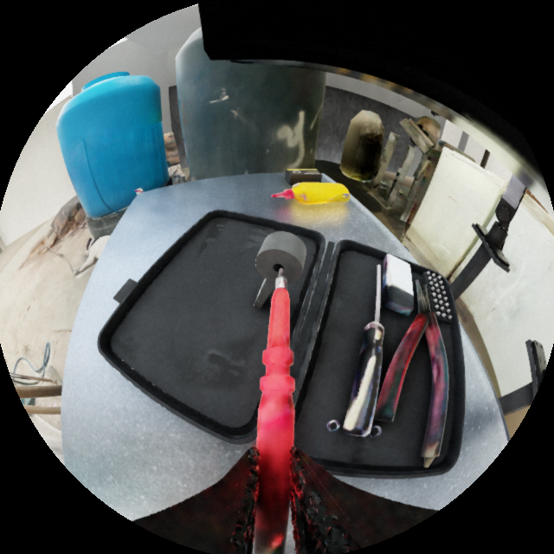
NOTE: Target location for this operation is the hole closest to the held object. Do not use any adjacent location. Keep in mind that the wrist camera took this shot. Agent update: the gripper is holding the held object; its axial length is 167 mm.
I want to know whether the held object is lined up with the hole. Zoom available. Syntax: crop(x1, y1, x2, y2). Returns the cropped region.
crop(230, 230, 330, 330)
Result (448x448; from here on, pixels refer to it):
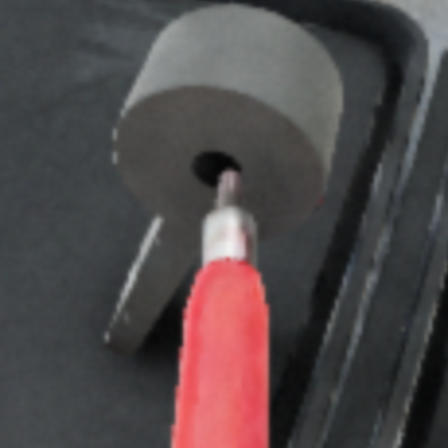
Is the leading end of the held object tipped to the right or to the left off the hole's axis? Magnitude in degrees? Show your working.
Leading end at [231, 177]
30 mm back along its center line: [225, 360]
If it were straight, that would be at [176, 353]
The difference has a component of 48.4 px to the right
At about 8.41 px/mm, that's 48.4 / 8.41 = 5.8 mm
Its rear end leans asin(5.8 / 30) = 11° that way, so its leading end points to the left
=> left, 11 deg
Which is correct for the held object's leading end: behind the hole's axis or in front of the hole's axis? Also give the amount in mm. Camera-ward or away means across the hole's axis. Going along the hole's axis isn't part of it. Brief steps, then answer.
Leading end at [231, 177], hole at [216, 170]
Gap along the axis ≈ 3.5 mm
Pushed straight in, it lands at [236, 160]
Its miss has a component of 15.8 px toward the viewer
Scale that way ≈ 4.81 px/mm
Offset = 15.8 / 4.81 = 3.3 mm
=> in front, 3.3 mm
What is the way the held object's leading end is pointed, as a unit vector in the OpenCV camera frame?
[0.04, -0.75, 0.66]
